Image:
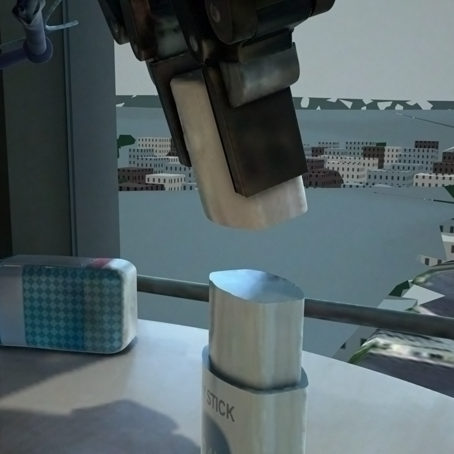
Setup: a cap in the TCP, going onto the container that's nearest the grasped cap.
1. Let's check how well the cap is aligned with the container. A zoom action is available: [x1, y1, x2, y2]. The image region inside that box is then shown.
[190, 130, 400, 340]
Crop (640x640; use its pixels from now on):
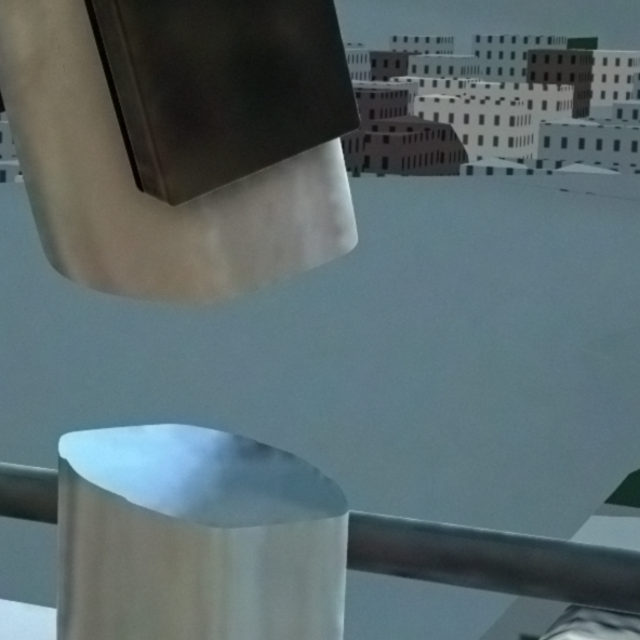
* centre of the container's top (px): (195, 467)
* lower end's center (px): (191, 232)
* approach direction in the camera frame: [-0.02, 0.99, 0.16]
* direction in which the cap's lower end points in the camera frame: [0.23, 0.91, 0.36]
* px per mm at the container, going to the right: 9.5
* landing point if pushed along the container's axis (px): (186, 445)

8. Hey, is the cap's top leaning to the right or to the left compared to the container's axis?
left

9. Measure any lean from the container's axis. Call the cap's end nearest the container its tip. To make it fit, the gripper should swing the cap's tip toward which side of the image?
Left

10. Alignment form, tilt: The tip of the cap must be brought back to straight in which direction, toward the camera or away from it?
The tip must be brought back 13° toward the camera.

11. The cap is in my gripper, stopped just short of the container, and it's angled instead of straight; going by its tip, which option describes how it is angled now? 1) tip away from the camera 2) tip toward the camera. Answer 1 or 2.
1

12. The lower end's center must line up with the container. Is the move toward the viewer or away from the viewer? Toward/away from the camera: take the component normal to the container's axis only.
toward

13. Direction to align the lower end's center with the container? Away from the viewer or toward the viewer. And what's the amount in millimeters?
toward, 9 mm
